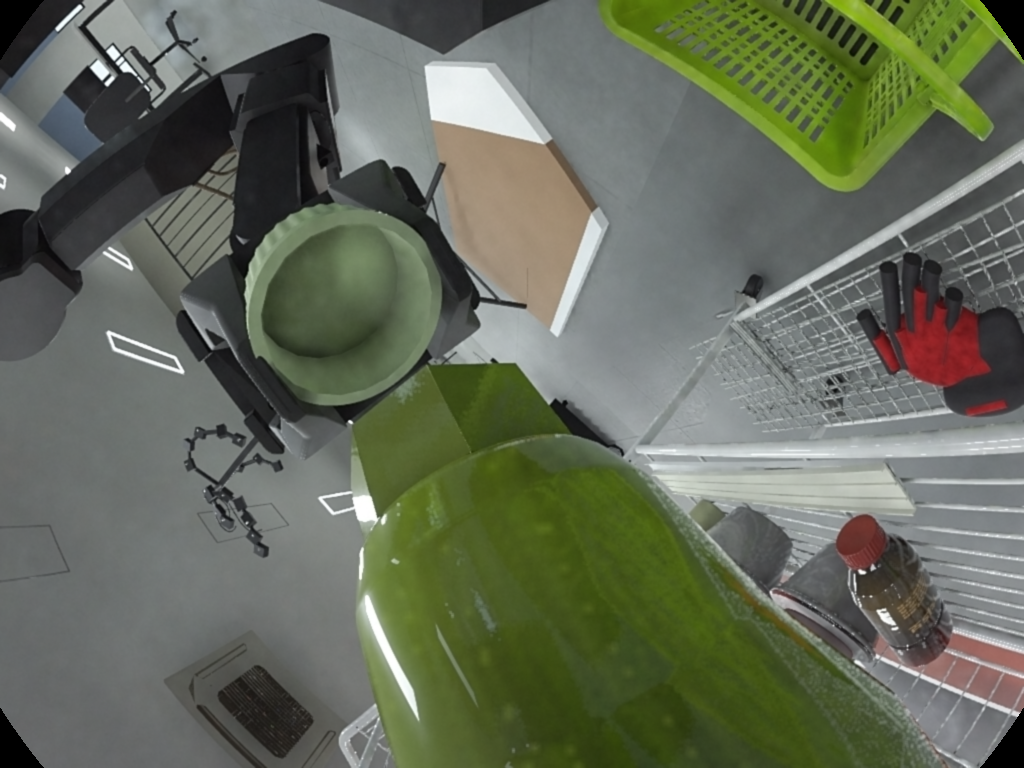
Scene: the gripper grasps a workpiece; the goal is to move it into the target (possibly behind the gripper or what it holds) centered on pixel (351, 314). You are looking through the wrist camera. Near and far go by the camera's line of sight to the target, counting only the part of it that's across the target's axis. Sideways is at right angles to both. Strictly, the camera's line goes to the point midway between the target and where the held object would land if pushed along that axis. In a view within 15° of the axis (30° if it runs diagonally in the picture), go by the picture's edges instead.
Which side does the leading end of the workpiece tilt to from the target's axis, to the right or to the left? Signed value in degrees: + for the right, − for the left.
+13
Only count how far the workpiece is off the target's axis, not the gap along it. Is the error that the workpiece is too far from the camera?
Yes
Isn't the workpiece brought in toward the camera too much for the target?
No
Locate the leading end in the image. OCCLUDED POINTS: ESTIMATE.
(451, 448)
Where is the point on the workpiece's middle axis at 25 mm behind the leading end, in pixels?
(549, 631)
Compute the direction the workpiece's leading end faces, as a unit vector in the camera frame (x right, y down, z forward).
[-0.43, -0.58, 0.69]
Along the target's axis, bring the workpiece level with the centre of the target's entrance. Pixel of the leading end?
(372, 359)
